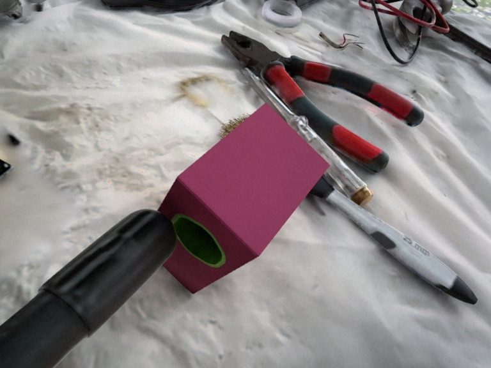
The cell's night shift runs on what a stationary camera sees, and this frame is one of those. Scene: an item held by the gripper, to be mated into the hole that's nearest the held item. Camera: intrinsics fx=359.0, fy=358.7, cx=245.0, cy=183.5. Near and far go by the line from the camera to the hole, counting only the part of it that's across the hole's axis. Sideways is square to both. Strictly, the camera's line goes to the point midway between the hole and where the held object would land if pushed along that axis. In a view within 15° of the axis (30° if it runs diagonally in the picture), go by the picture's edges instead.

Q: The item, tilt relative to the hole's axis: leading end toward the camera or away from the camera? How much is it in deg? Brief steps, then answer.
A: If it were straight, the item would be seen about 68° from end-on
It's seen about 58° from end-on
Its back end leans 68 - 58 = 10° toward the camera, so its leading end points away from the camera
Answer: away, 10 degrees
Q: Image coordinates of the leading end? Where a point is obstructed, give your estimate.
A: [163, 223]
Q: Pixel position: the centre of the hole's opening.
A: [197, 241]
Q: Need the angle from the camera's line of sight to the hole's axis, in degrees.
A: 66 degrees
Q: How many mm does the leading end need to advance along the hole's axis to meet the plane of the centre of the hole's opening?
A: 4.3 mm
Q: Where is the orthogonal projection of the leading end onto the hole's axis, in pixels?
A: [189, 249]
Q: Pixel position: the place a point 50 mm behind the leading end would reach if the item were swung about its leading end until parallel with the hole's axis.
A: [35, 340]
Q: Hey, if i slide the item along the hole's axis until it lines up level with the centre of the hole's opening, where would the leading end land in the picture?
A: [171, 215]
